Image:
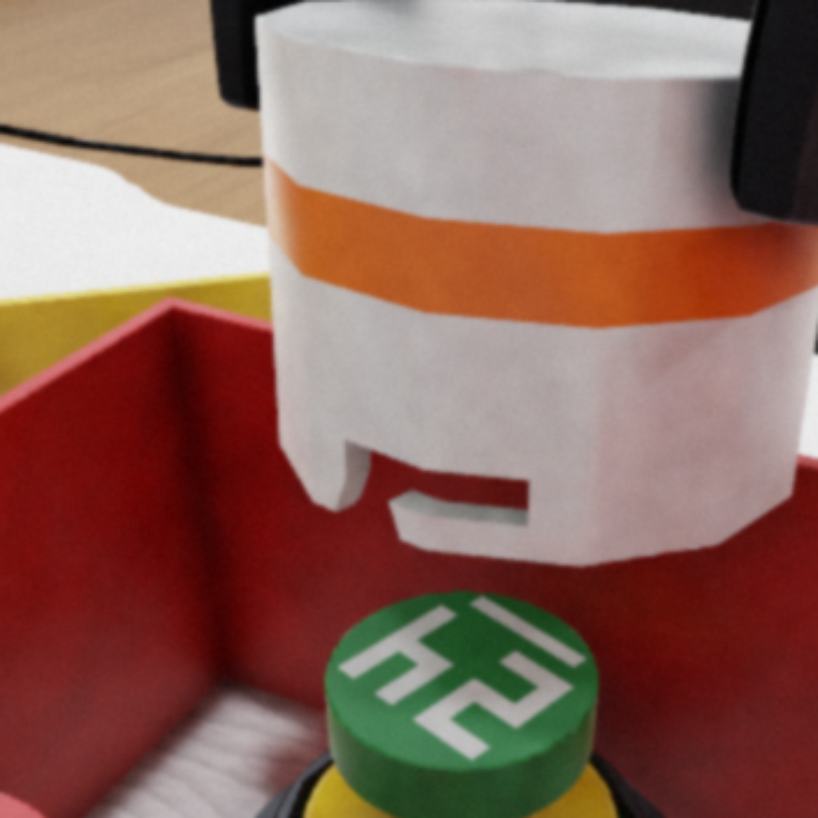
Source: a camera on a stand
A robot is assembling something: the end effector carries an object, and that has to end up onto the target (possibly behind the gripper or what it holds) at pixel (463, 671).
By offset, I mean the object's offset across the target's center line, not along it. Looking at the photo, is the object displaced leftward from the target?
No
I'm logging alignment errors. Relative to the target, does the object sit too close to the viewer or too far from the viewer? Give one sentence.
It sits too far from the viewer.
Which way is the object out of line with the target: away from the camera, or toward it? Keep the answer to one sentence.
It is out of line away from the camera.
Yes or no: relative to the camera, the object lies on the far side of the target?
Yes
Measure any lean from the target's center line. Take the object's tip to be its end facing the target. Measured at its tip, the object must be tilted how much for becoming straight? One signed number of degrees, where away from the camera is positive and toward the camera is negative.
+7°
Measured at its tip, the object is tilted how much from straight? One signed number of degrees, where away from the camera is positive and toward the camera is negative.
-7°
